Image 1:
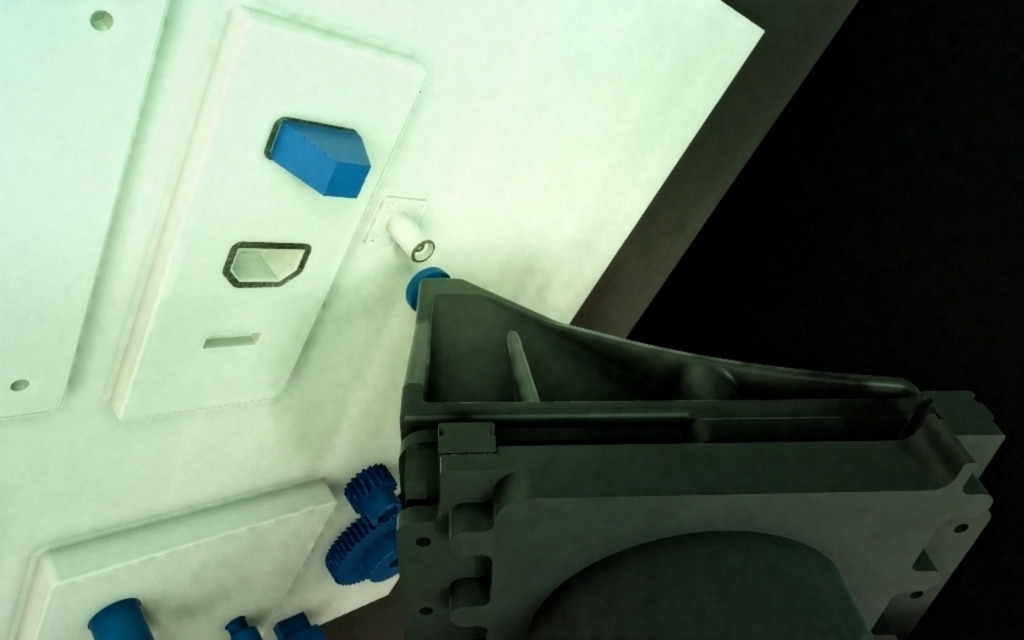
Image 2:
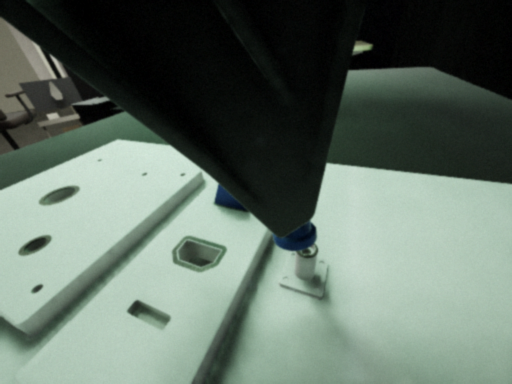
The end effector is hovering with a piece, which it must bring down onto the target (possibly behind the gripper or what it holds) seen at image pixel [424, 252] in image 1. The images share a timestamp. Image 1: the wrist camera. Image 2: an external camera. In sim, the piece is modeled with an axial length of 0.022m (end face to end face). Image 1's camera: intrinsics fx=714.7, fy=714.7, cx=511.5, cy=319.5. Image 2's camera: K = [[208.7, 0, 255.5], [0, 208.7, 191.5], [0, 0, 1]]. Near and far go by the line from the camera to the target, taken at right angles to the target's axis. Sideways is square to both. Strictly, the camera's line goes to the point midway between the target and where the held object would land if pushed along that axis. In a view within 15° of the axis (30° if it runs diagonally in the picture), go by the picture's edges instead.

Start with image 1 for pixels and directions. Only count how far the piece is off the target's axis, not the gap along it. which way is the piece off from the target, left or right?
left
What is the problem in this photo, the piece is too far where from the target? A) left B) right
A
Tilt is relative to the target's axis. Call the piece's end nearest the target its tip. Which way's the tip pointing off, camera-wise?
Away from the camera.
